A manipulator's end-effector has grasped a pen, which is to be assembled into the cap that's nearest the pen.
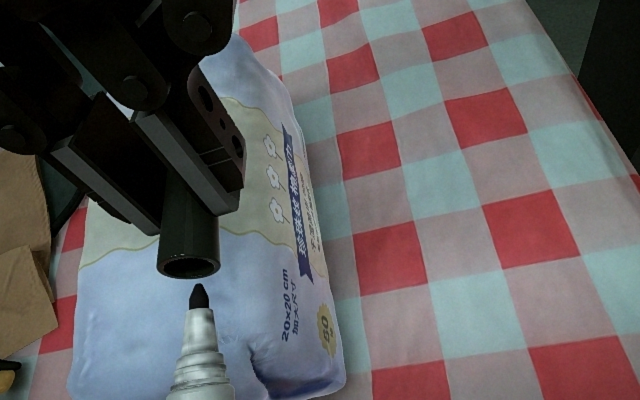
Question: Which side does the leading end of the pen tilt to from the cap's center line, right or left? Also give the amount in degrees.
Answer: 2.0° left
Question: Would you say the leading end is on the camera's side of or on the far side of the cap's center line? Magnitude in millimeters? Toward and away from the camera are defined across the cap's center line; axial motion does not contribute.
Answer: 3.9 mm to the far side
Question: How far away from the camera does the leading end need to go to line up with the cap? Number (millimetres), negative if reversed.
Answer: -3.9
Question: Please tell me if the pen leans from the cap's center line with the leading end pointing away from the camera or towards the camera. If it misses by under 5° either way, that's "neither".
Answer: neither
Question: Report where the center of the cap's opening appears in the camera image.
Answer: [189, 268]
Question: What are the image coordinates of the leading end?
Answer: [198, 284]
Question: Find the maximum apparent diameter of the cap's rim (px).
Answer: 50
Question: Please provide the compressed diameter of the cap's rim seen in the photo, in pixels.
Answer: 19
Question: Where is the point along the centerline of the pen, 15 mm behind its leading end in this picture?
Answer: [199, 340]
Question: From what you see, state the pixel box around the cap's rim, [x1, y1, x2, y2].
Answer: [163, 258, 213, 277]
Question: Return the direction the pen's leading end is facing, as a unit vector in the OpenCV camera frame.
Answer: [-0.16, -0.86, 0.48]
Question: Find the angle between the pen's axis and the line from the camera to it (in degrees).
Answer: 70.6
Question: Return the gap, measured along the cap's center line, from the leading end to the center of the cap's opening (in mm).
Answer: 3.0
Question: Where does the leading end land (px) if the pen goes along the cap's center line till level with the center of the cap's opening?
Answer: [198, 273]
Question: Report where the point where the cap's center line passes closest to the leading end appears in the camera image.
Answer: [189, 279]
